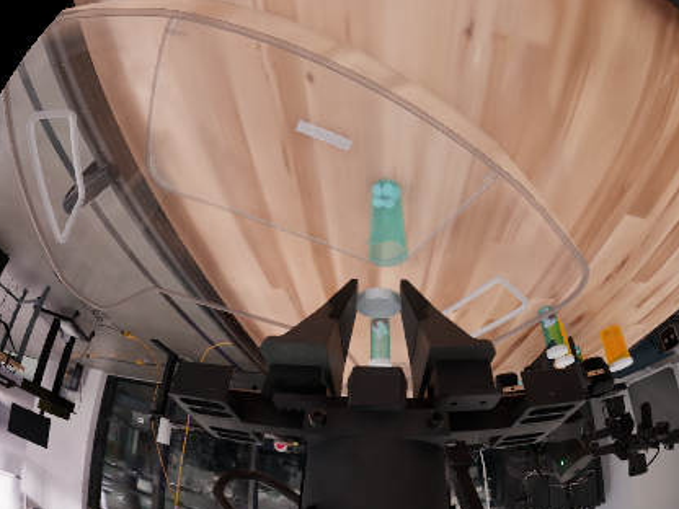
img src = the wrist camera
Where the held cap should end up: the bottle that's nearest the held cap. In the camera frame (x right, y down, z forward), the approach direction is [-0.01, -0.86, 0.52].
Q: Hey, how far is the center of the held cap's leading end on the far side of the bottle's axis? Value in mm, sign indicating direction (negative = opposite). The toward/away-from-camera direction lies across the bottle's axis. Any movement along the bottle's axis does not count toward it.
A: 20
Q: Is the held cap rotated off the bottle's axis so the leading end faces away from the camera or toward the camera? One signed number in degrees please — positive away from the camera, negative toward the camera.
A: -4
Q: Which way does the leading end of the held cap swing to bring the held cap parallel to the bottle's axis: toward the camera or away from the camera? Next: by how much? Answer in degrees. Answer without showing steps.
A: Away, 4°
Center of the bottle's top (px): (387, 254)
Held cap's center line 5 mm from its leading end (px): (378, 306)
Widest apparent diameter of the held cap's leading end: 45 px
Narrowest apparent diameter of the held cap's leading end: 22 px
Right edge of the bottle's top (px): (408, 254)
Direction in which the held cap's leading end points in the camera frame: [0.01, -0.89, 0.46]
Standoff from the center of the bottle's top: 16 mm
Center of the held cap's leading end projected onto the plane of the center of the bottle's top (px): (378, 276)
